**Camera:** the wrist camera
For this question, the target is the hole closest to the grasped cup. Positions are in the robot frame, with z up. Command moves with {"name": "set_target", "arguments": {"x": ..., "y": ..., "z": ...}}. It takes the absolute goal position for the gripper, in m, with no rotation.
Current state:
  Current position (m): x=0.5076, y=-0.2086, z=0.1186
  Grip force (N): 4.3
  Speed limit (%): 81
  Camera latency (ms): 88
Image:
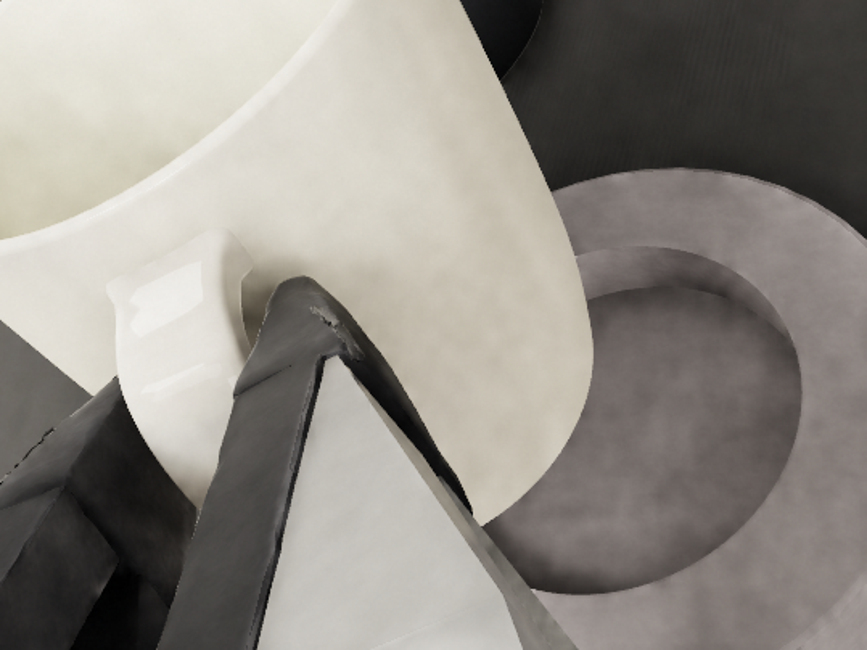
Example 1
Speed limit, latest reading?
81%
